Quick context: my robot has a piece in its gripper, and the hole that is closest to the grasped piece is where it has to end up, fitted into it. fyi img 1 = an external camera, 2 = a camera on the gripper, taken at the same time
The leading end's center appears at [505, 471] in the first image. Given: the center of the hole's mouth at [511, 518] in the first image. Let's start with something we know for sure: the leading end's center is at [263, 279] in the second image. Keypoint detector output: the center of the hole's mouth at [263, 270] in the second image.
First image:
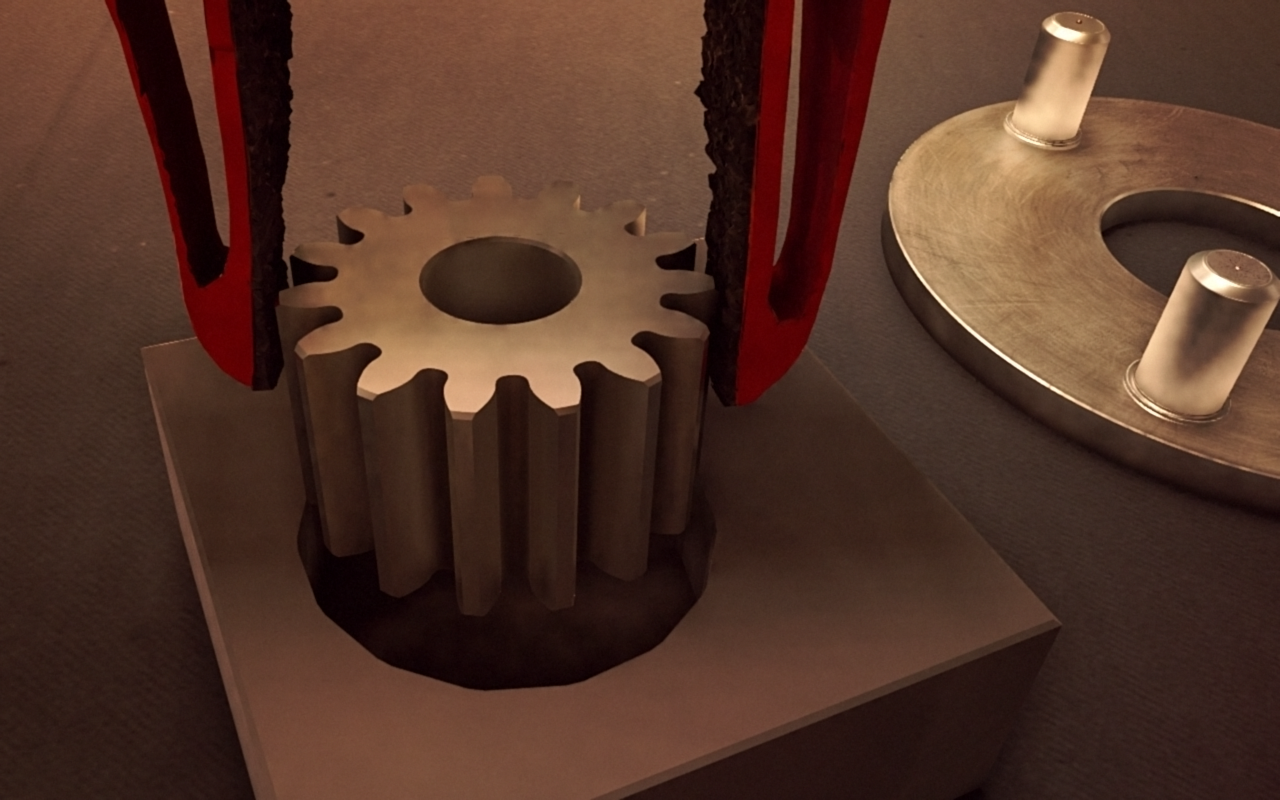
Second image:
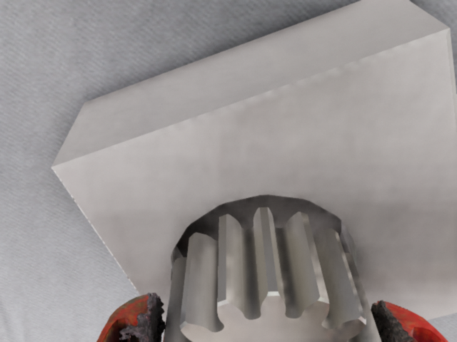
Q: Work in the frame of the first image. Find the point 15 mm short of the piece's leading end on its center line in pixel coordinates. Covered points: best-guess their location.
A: [503, 362]

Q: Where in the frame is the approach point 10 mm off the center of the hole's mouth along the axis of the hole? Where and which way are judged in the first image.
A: [513, 453]

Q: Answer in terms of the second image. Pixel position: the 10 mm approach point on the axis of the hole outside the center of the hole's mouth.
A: [268, 301]

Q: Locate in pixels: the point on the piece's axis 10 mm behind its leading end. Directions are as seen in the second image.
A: [266, 312]

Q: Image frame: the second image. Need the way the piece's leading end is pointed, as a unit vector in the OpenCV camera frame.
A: [0.00, -0.51, 0.86]

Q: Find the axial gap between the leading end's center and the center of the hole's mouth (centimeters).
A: 0.5

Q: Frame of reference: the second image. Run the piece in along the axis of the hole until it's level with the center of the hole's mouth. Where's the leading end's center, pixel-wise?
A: [261, 264]

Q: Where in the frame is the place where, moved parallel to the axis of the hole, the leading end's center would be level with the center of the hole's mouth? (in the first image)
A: [504, 504]

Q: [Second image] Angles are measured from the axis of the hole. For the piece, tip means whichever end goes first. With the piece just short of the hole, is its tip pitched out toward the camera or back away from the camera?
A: Back away from the camera

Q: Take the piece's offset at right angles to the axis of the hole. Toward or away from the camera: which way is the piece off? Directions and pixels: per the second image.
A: Toward the camera

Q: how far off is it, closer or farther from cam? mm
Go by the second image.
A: closer, 2 mm

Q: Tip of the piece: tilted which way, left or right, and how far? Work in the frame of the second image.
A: 2° to the right

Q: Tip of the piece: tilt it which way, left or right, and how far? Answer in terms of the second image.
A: 2° to the left
